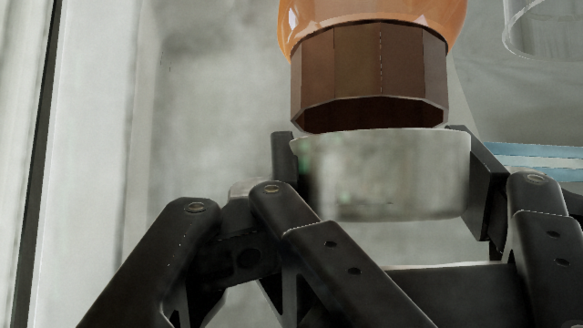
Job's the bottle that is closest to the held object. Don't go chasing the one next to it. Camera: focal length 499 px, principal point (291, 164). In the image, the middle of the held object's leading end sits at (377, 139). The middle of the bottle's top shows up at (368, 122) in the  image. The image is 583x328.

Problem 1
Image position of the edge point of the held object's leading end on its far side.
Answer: (376, 147)

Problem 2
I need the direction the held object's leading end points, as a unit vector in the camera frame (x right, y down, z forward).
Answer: [-0.02, -1.00, 0.06]

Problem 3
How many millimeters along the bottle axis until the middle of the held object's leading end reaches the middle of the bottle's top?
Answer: 5.1 mm

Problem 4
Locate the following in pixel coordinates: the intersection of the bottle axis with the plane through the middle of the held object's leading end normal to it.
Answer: (368, 138)

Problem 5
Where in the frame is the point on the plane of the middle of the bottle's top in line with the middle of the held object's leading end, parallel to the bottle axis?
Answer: (376, 123)

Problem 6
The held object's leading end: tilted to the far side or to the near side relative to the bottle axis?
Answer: Near side
